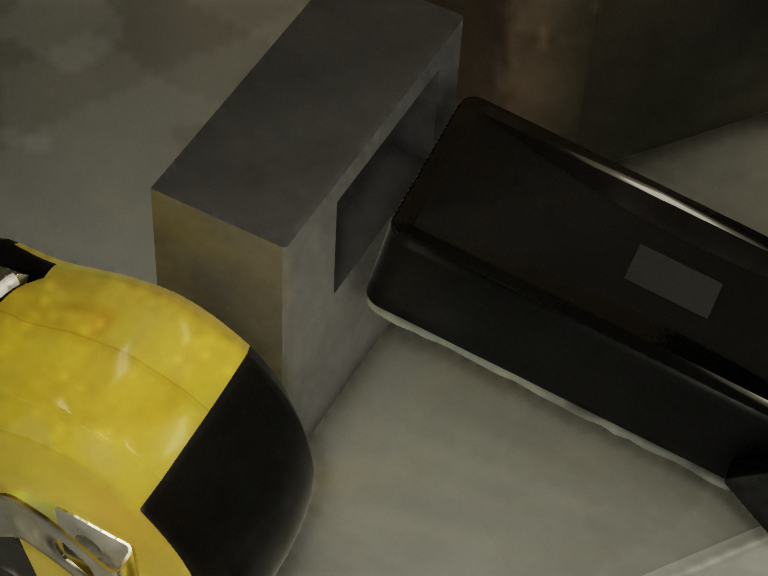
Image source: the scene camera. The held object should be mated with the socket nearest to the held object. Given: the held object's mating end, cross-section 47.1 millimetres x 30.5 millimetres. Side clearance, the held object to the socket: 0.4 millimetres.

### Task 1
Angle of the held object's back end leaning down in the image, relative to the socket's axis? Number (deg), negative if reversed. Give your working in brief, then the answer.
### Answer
Leading end at [411, 197]
50 mm back along its center line: [608, 294]
If it were straight, that would be at [609, 283]
The difference has a component of 11.1 px down in the image
At about 4.46 px/mm, that's 11.1 / 4.46 = 2.5 mm
Its back end leans asin(2.5 / 50) = 3° that way, so its leading end points up in the image
So: 3
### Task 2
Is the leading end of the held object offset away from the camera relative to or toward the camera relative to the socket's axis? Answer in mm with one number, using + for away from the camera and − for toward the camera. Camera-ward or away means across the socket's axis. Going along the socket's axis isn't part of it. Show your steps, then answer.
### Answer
Leading end at [411, 197], socket at [386, 181]
Gap along the axis ≈ 5.9 mm
Pushed straight in, it lands at [388, 187]
Its miss has a component of 4.5 px away from the camera
Scale that way ≈ 1.29 px/mm
Offset = 4.5 / 1.29 = 3.5 mm
So: 3.5
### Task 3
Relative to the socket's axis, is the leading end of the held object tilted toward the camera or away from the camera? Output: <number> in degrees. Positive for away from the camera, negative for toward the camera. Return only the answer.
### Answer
-11
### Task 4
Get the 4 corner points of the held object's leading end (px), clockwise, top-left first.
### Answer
[464, 92], [434, 172], [358, 302], [386, 225]
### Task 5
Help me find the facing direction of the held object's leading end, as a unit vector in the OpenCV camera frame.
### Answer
[-0.89, -0.44, 0.08]
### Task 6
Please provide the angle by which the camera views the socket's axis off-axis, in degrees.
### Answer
73°
